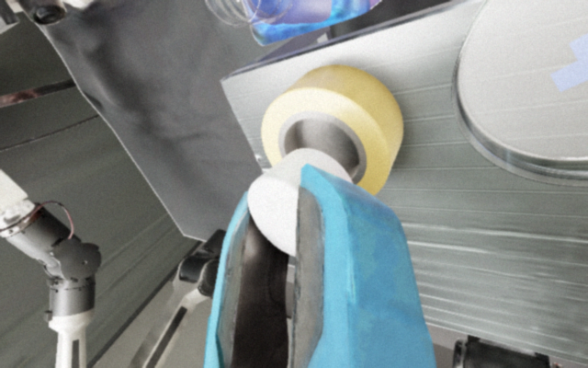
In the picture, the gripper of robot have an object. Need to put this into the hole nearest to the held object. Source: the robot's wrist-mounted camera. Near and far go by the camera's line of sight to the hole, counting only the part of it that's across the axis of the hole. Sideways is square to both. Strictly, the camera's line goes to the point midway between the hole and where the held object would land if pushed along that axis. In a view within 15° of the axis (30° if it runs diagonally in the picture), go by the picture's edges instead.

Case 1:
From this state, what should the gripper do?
Tilt the object's back end 11 degrees right and 2 degrees farther from the camera, pivoting on its leading end. Shift the object 8.0 mm left and 5.2 mm farther from the camera. Then slide it straight in.
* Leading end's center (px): [316, 189]
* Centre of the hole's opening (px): [319, 154]
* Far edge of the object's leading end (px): [299, 211]
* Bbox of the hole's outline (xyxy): [284, 118, 359, 186]
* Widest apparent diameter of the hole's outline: 81 px
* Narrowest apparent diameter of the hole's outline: 61 px
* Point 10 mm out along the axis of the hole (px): [311, 165]
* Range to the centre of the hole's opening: 15.4 cm
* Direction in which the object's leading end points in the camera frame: [0.58, -0.48, 0.66]
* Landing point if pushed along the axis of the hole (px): [336, 157]
